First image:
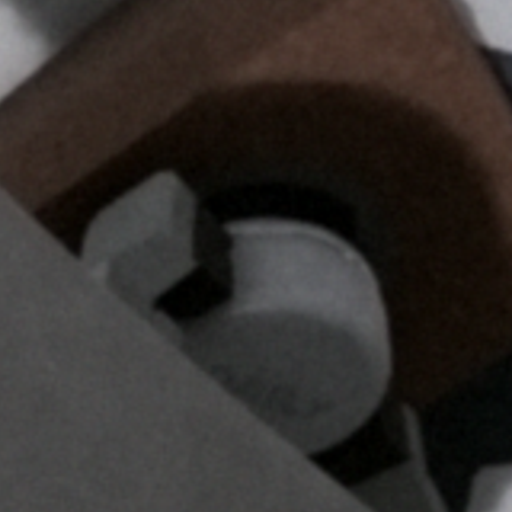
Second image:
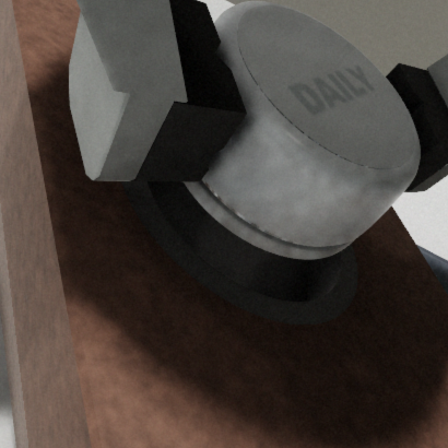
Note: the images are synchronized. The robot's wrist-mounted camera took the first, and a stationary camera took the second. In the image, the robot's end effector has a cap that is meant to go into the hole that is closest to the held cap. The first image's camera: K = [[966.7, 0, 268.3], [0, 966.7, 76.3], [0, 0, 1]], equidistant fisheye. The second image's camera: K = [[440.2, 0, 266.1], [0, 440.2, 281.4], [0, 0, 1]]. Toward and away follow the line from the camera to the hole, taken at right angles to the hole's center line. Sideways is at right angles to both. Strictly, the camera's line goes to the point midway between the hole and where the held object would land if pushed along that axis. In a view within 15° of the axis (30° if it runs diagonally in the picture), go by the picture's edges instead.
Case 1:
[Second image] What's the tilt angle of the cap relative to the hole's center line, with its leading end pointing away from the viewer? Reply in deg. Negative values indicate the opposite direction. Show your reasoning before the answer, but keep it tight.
If it were straight, the cap would be seen about 64° from end-on
It's seen about 54° from end-on
Its back end leans 64 - 54 = 10° toward the viewer, so its leading end points away from the viewer
Answer: 10
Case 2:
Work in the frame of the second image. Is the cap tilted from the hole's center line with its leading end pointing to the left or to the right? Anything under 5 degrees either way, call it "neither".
neither
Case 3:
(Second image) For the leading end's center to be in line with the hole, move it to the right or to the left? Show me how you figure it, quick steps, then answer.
Leading end at (271,166), hole at (254,203)
Gap along the axis ≈ 9.3 mm
Pushed straight in, it lands at (244,199)
Its miss has a component of 9.9 px to the left
Scale that way ≈ 5.13 px/mm
Offset = 9.9 / 5.13 = 1.9 mm
Answer: right
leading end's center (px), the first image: (261,312)
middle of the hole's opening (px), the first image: (253,285)
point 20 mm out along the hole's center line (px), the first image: (281,365)
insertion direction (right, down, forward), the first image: [-0.25, -0.49, 0.84]
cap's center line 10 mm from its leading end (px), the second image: (301,126)
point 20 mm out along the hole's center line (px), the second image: (318,126)
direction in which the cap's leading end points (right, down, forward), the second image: [-0.49, 0.47, 0.74]
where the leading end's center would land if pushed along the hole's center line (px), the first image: (249,277)
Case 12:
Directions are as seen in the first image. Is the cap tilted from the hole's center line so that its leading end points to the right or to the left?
right
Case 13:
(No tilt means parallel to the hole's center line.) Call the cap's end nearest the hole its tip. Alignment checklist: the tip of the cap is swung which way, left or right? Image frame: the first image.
right
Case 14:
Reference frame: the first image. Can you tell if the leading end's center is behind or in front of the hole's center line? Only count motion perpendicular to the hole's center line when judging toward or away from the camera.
in front
